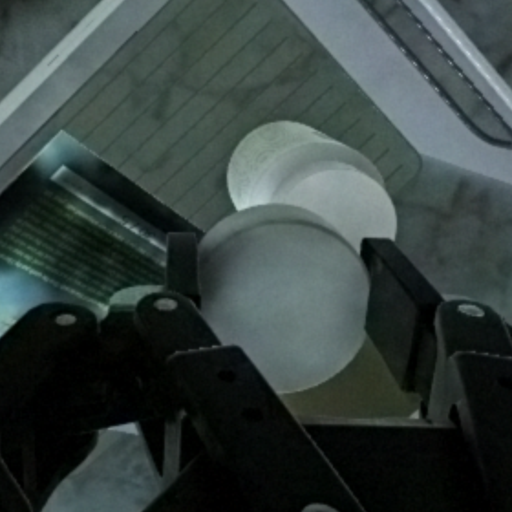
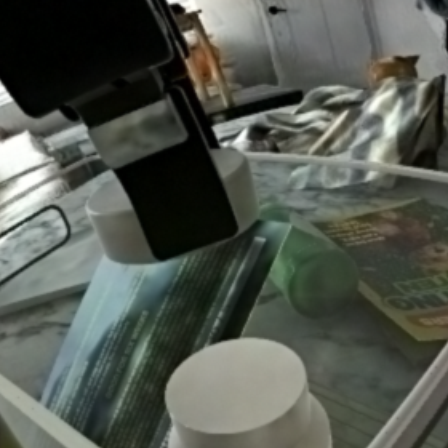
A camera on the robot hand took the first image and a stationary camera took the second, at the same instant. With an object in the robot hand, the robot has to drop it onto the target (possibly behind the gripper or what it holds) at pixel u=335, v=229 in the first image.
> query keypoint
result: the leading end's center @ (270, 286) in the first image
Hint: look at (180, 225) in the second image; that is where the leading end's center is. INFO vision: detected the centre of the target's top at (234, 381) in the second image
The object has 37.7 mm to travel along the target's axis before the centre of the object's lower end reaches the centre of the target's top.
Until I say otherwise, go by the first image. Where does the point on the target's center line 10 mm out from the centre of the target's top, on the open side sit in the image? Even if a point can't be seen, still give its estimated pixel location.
(344, 237)

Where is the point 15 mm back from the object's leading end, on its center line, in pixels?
(280, 309)

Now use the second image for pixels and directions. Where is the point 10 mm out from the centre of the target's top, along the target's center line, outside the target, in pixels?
(227, 353)

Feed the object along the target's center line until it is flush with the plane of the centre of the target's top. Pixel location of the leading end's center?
(211, 329)

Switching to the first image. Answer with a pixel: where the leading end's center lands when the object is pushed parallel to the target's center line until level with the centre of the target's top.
(250, 245)

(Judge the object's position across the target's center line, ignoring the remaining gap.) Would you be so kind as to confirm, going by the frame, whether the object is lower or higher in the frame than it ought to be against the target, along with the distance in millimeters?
Lower, 5 mm

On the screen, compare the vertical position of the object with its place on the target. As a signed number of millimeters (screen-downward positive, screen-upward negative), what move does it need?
-5 mm

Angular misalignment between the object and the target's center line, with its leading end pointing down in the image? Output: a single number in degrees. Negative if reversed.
-1

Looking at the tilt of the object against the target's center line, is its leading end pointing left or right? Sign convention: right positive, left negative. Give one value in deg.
1
